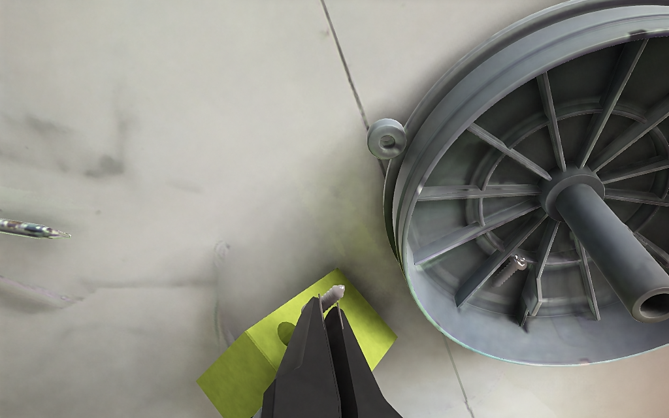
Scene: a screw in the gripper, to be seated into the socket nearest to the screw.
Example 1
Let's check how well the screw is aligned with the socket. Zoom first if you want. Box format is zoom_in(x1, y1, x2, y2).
zoom_in(230, 260, 360, 390)
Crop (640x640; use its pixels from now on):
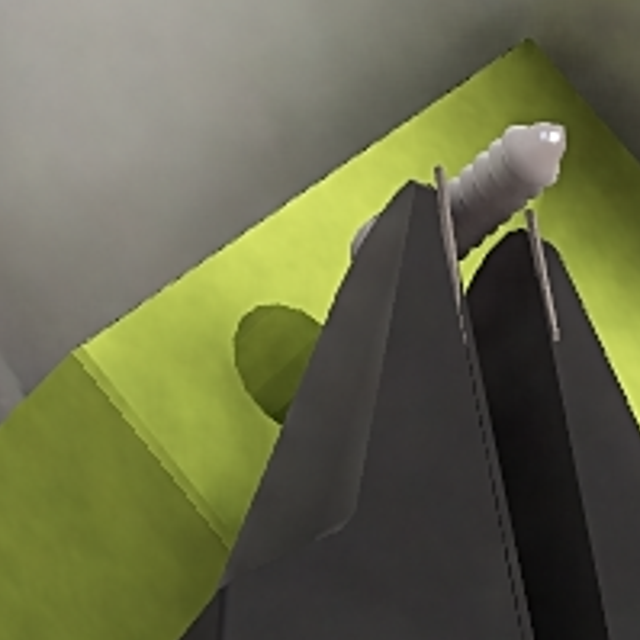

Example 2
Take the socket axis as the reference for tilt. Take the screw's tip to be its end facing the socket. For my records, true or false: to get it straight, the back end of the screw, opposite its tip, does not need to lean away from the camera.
False

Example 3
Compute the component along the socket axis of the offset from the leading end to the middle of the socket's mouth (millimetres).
13.6 mm

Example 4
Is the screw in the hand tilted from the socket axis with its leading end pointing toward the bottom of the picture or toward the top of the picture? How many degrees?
up, 1 degree

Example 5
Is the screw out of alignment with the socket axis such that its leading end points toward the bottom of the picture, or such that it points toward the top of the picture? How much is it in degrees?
up, 1 degree

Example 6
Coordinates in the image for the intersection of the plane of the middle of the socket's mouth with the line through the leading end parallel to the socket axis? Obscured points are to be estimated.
(243, 415)

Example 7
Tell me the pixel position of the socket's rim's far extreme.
(333, 334)

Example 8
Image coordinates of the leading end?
(387, 281)

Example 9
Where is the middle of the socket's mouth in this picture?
(296, 369)

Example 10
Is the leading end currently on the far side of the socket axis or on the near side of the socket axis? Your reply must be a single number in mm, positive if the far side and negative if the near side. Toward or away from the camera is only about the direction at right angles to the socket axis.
-5.6

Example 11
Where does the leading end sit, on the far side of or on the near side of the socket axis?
near side

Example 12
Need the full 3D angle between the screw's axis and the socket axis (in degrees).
4 degrees
